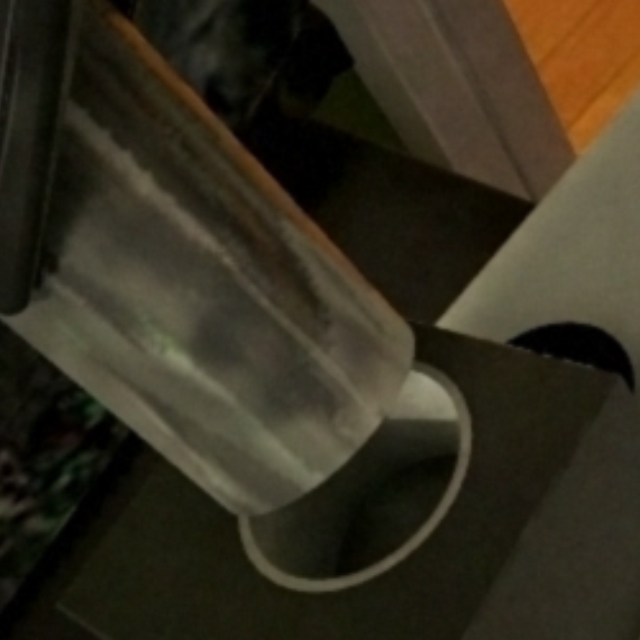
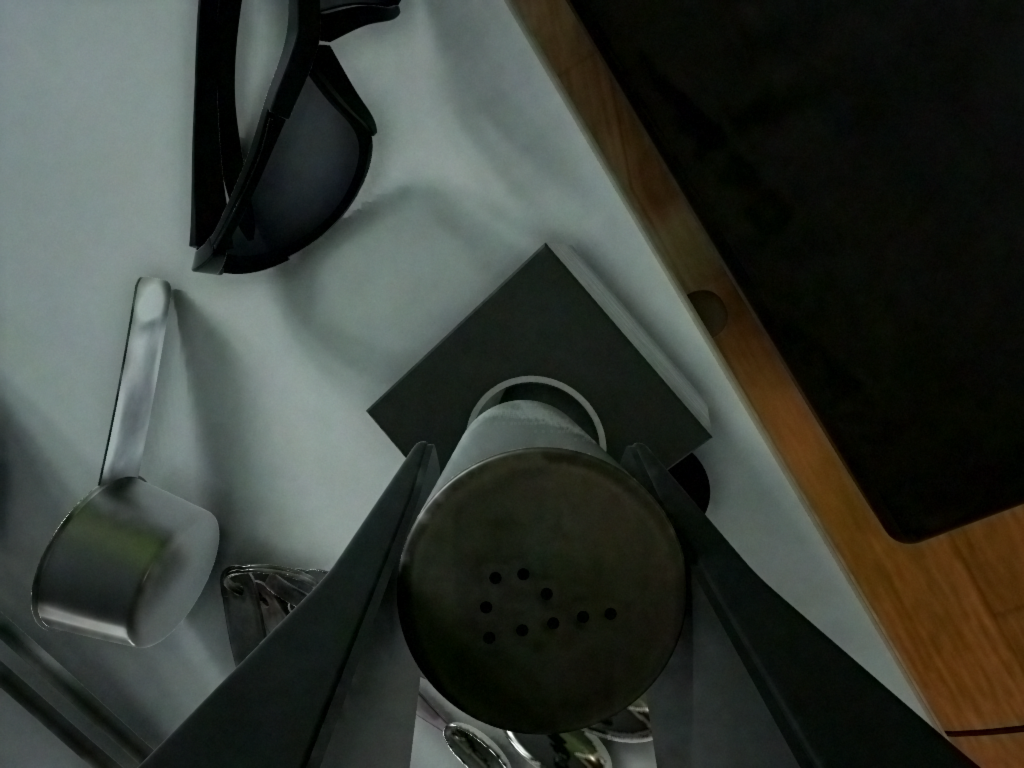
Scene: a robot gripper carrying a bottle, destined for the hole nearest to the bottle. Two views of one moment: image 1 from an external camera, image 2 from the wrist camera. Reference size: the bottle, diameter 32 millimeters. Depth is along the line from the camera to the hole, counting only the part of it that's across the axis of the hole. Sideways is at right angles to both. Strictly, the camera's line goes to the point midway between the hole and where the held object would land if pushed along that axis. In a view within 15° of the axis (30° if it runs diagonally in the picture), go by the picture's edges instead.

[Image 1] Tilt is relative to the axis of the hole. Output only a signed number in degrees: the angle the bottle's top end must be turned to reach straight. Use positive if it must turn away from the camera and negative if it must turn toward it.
-17
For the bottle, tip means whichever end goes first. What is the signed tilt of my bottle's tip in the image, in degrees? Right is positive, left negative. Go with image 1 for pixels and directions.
2°
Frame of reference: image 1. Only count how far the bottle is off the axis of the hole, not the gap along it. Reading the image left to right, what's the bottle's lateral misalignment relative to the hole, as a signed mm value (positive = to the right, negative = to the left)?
+1.7 mm
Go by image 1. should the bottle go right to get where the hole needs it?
no
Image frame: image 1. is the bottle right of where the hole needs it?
yes
